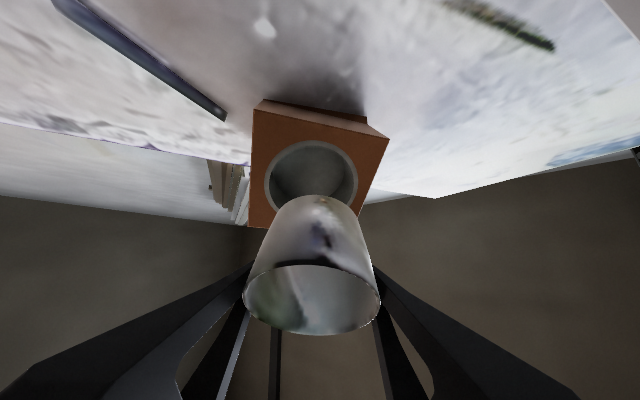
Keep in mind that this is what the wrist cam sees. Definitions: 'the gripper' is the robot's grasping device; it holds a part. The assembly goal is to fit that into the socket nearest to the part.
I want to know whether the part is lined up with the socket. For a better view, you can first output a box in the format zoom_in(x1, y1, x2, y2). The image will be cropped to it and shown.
zoom_in(130, 80, 420, 370)
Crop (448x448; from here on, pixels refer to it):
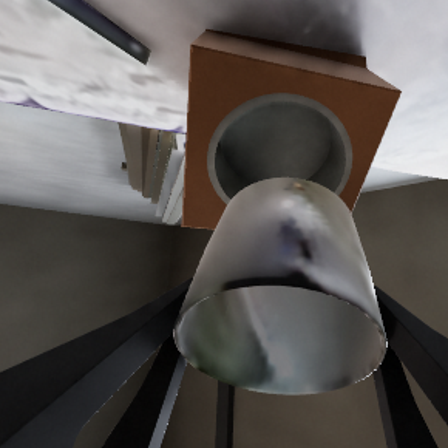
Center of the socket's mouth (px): (282, 166)
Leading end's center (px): (288, 229)
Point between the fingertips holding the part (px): (283, 295)
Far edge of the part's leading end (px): (296, 272)
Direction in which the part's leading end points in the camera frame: [0.03, -0.58, 0.82]
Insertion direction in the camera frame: [-0.13, -0.54, 0.83]
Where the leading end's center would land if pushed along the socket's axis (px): (281, 189)

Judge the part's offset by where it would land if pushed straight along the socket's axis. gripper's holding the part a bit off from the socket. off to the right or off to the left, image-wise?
to the left

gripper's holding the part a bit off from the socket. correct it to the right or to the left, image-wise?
to the right

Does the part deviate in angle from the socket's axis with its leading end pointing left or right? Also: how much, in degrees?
9° right

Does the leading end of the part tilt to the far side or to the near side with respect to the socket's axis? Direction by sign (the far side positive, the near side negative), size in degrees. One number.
-1

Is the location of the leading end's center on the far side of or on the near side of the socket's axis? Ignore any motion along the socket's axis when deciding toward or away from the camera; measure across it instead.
Far side

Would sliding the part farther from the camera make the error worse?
Yes
